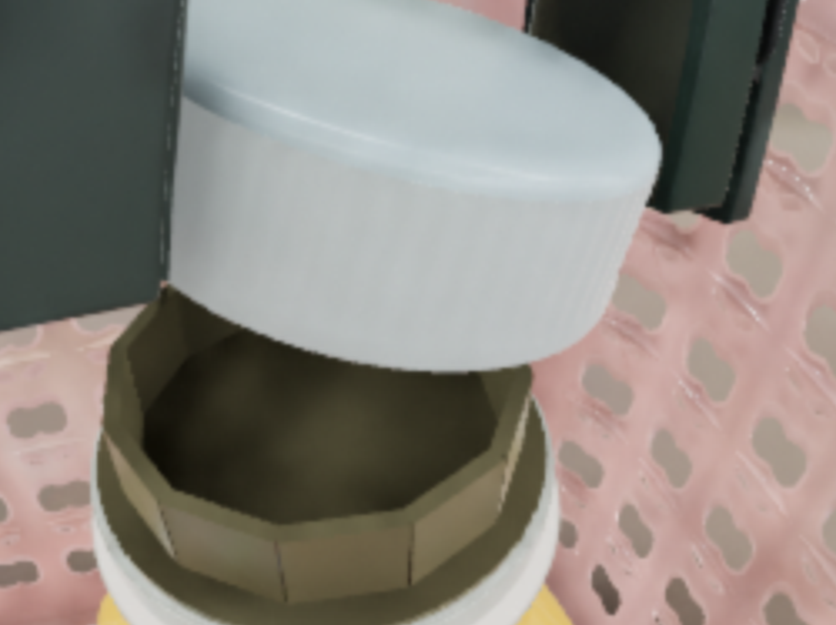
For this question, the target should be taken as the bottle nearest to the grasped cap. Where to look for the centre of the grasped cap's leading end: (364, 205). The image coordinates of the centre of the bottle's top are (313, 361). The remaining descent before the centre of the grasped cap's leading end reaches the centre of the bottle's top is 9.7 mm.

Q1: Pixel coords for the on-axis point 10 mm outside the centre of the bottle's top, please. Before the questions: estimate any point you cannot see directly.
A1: (305, 254)
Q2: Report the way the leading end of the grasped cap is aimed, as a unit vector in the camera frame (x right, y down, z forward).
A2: [-0.25, 0.81, 0.54]
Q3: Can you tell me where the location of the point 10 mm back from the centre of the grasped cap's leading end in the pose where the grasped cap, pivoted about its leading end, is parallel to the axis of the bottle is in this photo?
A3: (362, 84)
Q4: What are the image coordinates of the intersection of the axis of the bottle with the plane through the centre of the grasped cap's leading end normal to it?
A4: (305, 258)
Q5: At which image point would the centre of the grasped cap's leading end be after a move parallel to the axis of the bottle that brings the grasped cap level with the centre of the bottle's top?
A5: (365, 305)
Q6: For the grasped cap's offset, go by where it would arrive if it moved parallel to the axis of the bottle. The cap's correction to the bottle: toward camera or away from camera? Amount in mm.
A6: Toward camera, 6.5 mm.
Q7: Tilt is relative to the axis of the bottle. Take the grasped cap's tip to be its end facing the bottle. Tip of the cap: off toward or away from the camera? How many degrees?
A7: Toward, 4°
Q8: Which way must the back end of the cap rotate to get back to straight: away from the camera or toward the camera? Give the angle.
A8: Toward the camera, 4°
